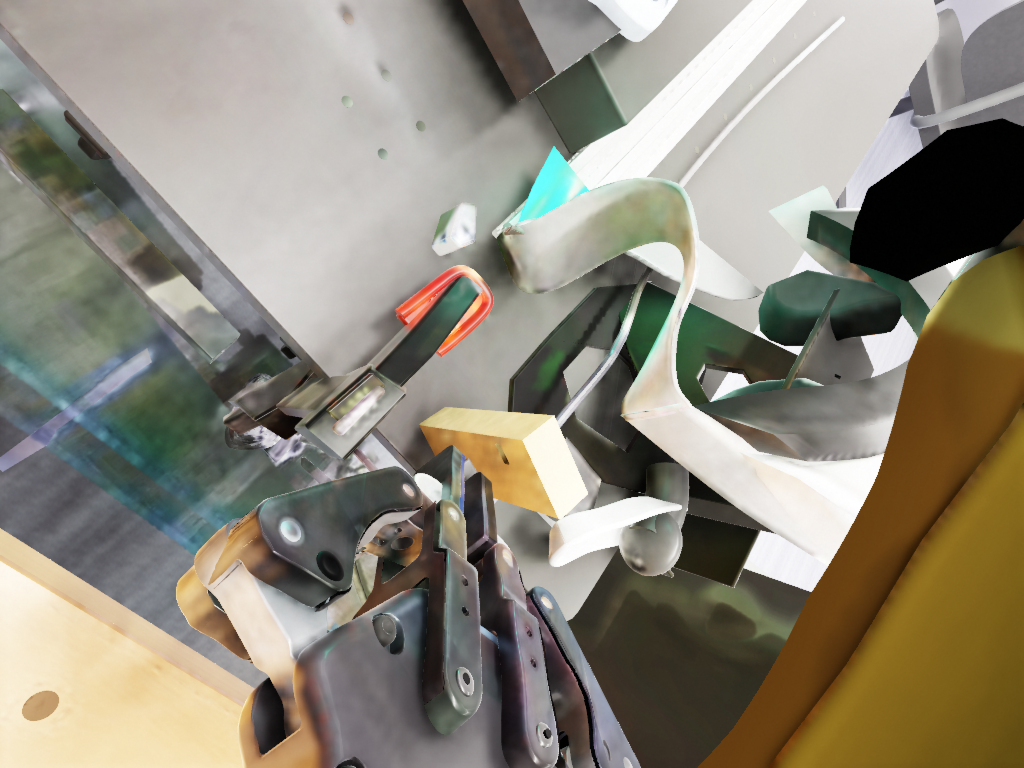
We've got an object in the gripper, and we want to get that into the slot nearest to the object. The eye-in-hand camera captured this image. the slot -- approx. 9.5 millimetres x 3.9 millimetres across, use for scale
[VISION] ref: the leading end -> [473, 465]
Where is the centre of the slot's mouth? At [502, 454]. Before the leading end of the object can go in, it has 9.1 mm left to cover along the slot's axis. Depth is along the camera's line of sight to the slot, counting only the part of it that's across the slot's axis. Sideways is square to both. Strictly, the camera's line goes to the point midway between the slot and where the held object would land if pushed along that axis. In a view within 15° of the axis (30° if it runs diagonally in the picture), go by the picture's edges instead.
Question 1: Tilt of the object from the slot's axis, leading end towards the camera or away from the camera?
towards

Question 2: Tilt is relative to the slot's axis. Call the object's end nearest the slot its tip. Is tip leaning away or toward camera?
toward

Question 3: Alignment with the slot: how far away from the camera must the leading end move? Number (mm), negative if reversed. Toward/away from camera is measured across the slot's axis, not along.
-8

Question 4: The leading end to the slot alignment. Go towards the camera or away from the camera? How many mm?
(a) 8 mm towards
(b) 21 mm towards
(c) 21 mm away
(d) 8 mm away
a

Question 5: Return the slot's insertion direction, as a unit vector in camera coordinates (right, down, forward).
[0.71, -0.49, 0.51]

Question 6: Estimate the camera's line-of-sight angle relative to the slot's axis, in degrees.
65°

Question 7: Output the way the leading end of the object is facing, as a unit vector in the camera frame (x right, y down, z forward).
[0.81, -0.54, 0.20]

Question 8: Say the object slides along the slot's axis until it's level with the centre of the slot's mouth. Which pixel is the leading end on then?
[490, 452]

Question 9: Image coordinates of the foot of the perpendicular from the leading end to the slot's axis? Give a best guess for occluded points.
[485, 467]
